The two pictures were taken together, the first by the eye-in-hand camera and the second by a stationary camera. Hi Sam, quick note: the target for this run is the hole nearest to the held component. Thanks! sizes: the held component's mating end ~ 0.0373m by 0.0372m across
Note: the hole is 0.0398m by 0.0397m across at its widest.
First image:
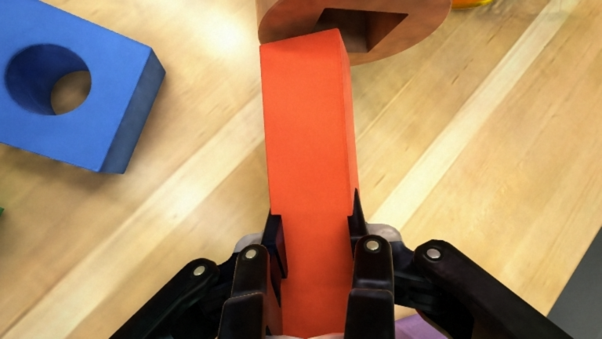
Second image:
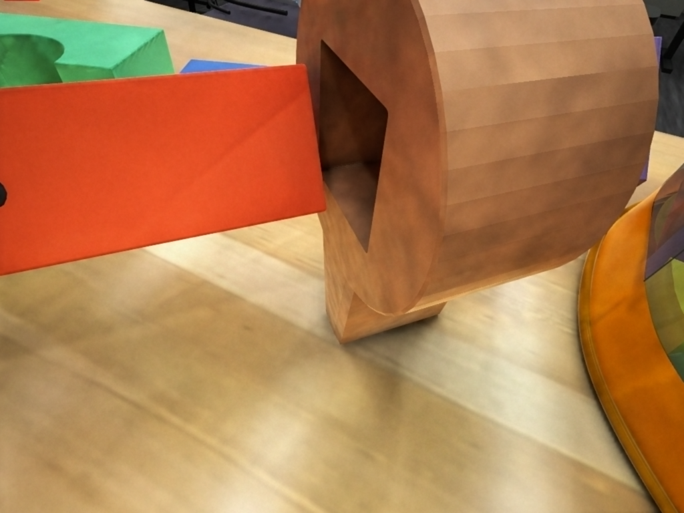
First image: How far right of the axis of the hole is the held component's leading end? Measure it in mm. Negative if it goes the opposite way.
-21.1
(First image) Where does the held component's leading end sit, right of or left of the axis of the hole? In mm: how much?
Left, 21.1 mm
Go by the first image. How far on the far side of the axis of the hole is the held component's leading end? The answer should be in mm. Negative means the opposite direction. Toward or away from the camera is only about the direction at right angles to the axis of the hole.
+0.4
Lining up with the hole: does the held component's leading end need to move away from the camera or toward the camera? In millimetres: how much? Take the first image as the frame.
Toward, 0.4 mm
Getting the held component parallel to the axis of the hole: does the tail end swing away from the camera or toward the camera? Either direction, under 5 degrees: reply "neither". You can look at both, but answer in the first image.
neither
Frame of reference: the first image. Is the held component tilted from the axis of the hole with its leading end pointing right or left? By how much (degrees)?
Right, 0.3 degrees
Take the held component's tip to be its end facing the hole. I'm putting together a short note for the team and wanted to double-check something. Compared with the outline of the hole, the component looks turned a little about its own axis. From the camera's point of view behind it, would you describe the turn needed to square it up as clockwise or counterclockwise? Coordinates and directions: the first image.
Clockwise
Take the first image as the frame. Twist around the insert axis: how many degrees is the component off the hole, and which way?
31.0°, counterclockwise
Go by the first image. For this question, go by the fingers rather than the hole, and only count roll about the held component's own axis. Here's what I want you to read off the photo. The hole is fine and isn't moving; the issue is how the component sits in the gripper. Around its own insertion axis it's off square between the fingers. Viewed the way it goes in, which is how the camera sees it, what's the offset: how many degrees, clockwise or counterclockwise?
7.6 degrees counterclockwise
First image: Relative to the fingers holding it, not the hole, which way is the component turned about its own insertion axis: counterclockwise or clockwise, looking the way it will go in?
Counterclockwise
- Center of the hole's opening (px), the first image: (349, 34)
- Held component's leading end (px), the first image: (308, 52)
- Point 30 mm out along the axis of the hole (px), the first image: (355, 95)
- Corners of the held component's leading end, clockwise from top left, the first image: (258, 44), (338, 26), (349, 59), (285, 71)
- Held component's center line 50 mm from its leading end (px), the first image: (315, 152)
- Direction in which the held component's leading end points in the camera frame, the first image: [-0.08, -1.00, 0.02]
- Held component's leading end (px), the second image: (301, 142)
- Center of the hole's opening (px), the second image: (344, 148)
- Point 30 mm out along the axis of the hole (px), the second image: (226, 167)
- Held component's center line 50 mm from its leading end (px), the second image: (118, 168)
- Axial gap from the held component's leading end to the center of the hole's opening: 5.8 mm
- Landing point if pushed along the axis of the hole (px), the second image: (319, 139)
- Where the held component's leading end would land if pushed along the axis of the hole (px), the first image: (307, 41)
